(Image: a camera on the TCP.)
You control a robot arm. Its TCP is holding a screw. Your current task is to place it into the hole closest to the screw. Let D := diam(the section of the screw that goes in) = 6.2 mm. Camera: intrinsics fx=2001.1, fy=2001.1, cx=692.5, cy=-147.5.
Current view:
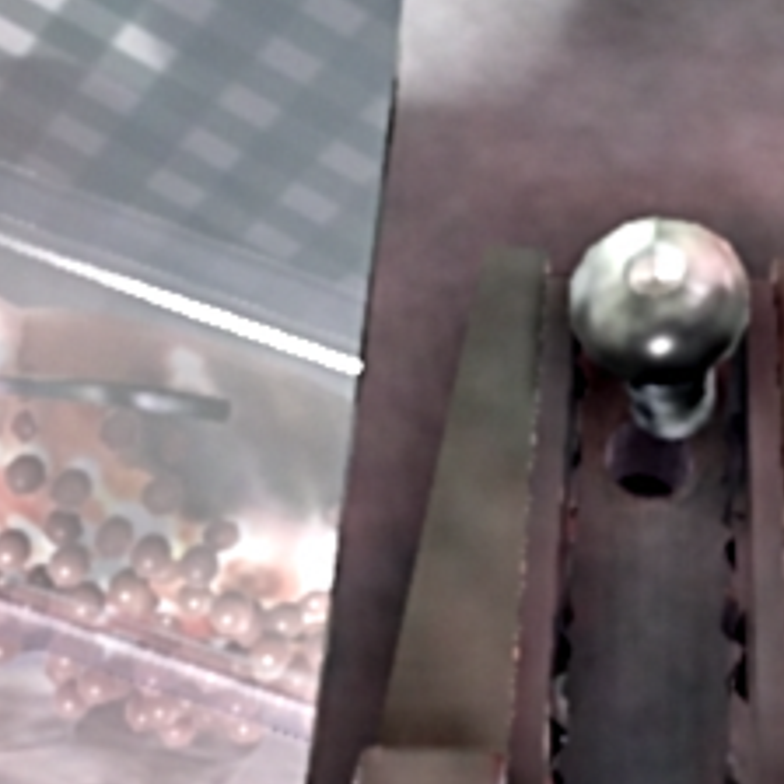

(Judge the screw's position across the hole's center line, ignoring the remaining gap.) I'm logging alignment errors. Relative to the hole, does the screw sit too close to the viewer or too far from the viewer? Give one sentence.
It sits too close to the viewer.
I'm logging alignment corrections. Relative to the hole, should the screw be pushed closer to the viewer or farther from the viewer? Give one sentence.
It should be pushed farther from the viewer.
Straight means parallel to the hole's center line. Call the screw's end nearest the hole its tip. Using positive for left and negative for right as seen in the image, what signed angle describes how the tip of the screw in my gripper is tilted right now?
-10°
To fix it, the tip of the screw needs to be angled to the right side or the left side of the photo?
It needs to be angled to the left side.
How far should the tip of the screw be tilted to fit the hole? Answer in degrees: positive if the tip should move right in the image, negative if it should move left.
-10°
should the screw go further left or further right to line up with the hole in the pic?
further left
